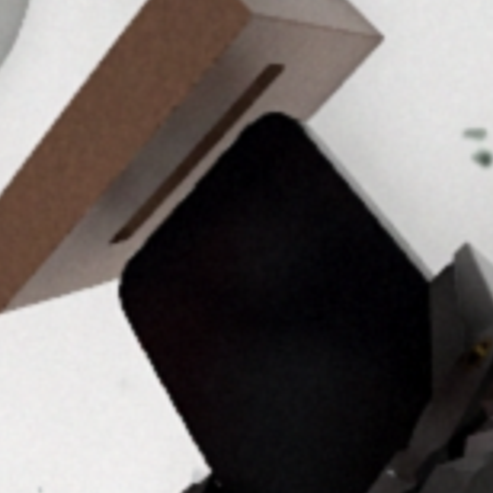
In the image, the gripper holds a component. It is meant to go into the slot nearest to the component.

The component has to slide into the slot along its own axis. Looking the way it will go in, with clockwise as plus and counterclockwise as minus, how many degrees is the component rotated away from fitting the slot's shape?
+5.0°
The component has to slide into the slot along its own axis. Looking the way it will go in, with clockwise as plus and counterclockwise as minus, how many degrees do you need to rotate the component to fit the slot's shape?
-5.0°
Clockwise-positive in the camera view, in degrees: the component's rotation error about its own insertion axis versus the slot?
5.0°
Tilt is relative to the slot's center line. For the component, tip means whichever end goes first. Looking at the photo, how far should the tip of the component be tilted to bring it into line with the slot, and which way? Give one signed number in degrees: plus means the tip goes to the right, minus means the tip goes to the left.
-3.7°
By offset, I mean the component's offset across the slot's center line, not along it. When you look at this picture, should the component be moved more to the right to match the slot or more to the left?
right
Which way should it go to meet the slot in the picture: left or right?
Right
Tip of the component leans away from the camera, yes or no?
Yes
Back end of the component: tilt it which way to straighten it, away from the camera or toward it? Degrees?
Away from the camera, 16.4°
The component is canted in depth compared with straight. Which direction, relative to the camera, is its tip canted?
Away from the camera
